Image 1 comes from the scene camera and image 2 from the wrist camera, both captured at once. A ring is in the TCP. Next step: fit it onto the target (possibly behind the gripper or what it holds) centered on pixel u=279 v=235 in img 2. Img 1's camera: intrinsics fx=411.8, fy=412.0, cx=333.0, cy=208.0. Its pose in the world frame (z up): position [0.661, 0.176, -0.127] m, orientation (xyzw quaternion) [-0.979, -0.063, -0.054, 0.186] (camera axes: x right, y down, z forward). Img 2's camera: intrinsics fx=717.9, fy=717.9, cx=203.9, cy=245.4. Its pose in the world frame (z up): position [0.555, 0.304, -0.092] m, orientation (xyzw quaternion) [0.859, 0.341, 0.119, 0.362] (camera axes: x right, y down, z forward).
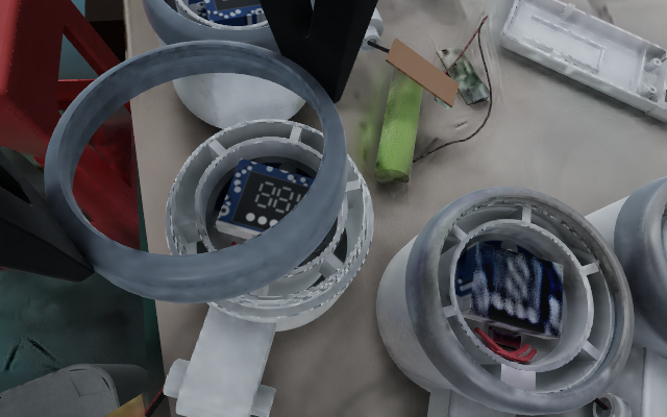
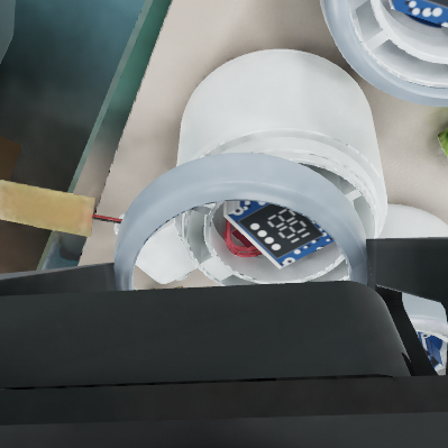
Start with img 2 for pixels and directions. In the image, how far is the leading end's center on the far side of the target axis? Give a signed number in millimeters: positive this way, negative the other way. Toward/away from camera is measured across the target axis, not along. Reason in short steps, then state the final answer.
Img 2: leading end at [240, 262], target at [279, 235]
Img 1: leading end at [210, 168], target at [272, 202]
Let g be the gap along the axis, d the offset away from img 2's camera, and s the offset to the right in img 2
s ≈ -10.0 mm
In img 2 it looks 5.8 mm out along the axis: 0.69 g + 0.72 d + 0.03 s = 5.8
In img 1 it looks 7.6 mm out along the axis: 0.37 g - 0.75 d + 0.55 s = 7.6
Solving: g = 17.9 mm, d = -8.7 mm
Answer: -8.7

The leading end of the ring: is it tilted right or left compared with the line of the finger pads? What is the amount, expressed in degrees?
1 deg right

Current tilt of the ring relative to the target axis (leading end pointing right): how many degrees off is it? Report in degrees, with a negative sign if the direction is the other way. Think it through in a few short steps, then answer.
Leading end at [240, 262]
10 mm back along its center line: [240, 288]
If it were straight, that would be at [239, 293]
The difference has a component of 0.6 px right
At about 4.38 px/mm, that's 0.6 / 4.38 = 0.1 mm
Its back end leans asin(0.1 / 10) = 1° that way, so its leading end points left
Answer: -1

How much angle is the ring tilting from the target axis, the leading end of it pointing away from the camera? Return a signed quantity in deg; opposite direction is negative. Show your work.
If it were straight, the ring would be seen about 46° from end-on
It's seen about 38° from end-on
Its back end leans 46 - 38 = 8° closer to the camera, so its leading end points farther from the camera
Answer: 8
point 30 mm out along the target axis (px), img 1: [271, 145]
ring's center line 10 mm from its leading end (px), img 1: [199, 140]
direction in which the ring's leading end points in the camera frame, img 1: [-0.04, 0.47, 0.88]
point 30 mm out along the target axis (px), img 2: [283, 324]
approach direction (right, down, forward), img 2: [0.04, -0.70, 0.71]
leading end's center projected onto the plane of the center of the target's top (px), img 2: [240, 212]
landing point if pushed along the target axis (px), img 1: [220, 198]

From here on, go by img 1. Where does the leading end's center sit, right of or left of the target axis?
left

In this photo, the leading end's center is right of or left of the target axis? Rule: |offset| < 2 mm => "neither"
left

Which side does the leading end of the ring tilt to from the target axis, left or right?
right

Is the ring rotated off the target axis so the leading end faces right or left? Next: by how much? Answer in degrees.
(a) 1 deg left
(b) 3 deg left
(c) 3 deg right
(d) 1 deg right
c
